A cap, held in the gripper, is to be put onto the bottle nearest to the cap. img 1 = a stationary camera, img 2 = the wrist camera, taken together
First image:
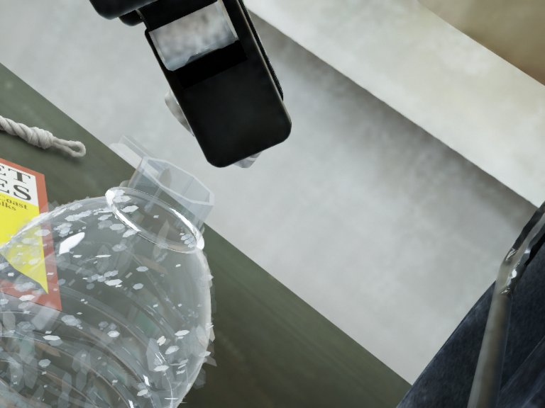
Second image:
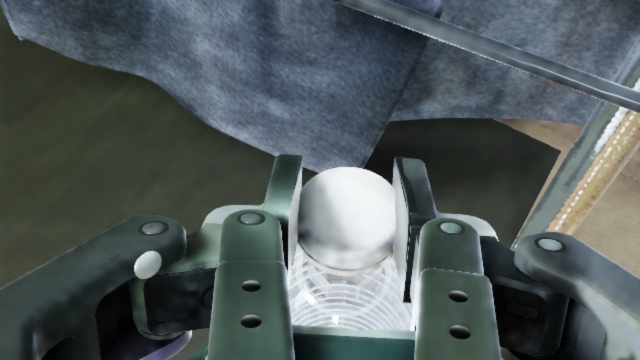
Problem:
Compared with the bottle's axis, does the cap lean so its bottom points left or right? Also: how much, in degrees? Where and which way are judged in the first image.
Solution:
9.1° left
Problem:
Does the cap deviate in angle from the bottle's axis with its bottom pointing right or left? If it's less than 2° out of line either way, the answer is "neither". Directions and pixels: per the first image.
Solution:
left
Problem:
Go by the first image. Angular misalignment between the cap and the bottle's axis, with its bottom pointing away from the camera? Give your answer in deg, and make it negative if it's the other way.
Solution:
-0.9
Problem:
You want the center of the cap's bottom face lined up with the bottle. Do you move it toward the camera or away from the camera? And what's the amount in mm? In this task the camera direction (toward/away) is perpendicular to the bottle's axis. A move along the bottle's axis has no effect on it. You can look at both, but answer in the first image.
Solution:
0.2 mm away
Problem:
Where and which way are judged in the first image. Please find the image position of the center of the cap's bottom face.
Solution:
(207, 131)
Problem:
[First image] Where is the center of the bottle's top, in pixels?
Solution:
(178, 180)
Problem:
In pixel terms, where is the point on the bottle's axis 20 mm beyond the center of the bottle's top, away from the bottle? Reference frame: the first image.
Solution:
(216, 117)
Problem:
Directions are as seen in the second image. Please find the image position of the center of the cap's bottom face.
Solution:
(347, 231)
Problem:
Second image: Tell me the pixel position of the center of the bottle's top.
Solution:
(344, 254)
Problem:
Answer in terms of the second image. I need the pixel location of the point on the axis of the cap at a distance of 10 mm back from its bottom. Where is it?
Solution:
(348, 209)
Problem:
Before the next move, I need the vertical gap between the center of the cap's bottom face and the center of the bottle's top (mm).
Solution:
15.5
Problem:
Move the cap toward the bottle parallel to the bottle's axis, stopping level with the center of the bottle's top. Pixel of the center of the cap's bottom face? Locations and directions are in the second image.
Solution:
(345, 254)
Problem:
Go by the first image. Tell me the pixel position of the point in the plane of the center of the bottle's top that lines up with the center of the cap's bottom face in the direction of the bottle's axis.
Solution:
(178, 180)
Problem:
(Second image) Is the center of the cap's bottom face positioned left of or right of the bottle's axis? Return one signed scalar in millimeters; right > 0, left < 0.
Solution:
0.2
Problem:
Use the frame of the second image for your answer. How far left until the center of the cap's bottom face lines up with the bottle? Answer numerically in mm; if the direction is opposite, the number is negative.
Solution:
0.2
